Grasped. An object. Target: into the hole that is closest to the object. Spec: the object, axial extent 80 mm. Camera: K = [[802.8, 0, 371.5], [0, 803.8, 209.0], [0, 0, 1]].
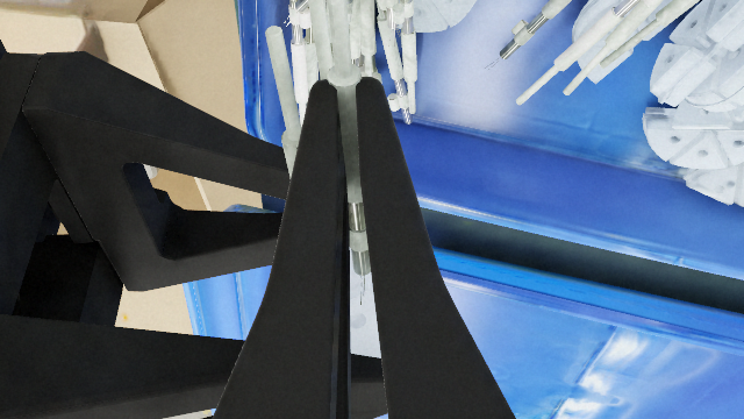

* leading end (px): [362, 300]
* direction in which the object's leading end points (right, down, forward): [0.04, 0.60, 0.80]
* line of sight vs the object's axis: 31°
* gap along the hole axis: 3 mm
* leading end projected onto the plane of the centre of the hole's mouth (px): [363, 307]

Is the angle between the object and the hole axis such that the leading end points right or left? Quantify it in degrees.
left, 1°

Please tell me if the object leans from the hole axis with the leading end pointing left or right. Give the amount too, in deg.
left, 1°

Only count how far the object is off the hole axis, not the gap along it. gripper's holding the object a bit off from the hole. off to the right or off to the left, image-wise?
to the right

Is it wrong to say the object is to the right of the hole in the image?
No

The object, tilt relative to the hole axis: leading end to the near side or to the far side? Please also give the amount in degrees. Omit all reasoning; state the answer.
far side, 1°

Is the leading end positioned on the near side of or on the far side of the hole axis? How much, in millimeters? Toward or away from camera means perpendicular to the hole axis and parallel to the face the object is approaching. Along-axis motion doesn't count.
far side, 3 mm

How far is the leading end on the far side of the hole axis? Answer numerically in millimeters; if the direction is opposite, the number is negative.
3
